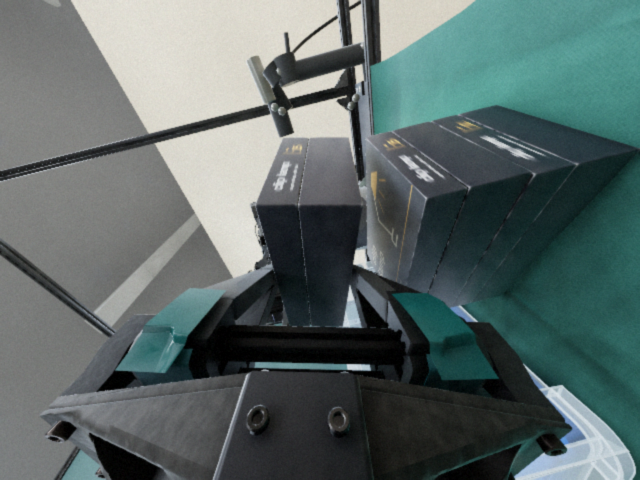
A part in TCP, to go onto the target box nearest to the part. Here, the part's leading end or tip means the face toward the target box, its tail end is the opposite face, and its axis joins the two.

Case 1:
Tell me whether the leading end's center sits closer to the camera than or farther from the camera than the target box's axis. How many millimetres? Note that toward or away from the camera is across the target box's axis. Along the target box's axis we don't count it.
Can't tell exactly from this view: probably between 6 mm closer and 7 mm farther. A closer look or another angle would help.

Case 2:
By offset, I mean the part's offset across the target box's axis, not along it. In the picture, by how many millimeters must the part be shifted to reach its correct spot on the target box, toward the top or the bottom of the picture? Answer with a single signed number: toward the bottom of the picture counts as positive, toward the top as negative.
+5 mm

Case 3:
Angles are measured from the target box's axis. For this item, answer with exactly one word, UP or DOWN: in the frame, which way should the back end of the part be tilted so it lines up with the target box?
DOWN

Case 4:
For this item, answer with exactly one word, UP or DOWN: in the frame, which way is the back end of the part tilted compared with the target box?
UP
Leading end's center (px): (345, 242)
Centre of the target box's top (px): (382, 239)
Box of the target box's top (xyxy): [365, 136, 425, 322]
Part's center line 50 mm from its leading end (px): (287, 241)
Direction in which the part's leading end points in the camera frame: [1.00, 0.01, -0.03]
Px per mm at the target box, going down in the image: 1.2
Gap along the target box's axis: 32 mm
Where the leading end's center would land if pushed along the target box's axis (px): (382, 233)
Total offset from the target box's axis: 5 mm
